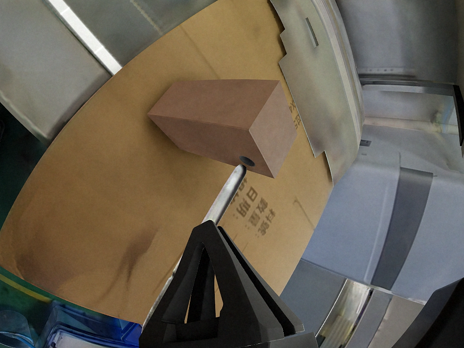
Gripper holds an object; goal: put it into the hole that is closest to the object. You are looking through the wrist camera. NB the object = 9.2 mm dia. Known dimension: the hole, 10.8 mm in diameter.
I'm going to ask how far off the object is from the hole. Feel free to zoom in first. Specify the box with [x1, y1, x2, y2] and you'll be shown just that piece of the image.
[190, 140, 290, 240]
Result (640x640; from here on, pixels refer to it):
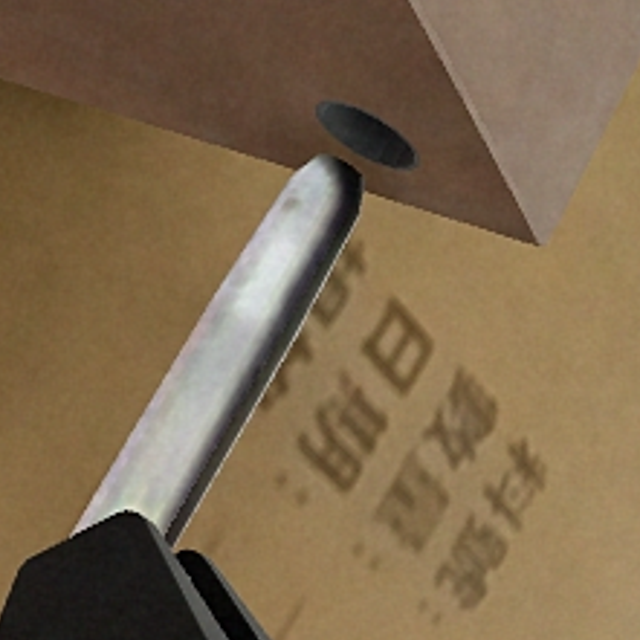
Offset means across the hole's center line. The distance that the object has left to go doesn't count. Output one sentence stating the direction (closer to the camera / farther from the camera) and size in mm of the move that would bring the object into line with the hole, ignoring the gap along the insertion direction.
Move it 7.4 mm closer to the camera.
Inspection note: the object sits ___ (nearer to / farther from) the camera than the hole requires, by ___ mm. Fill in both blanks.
Farther from, 7.4 mm
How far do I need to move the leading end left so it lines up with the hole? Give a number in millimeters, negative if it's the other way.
-0.6
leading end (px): (342, 166)
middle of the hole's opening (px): (367, 136)
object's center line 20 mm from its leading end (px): (249, 325)
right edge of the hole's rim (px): (413, 164)
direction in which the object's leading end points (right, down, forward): [0.49, -0.82, 0.30]
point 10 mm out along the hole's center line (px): (319, 217)
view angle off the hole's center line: 69°
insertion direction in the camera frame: [0.50, -0.82, 0.28]
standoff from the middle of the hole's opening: 1.5 mm
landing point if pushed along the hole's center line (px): (349, 155)
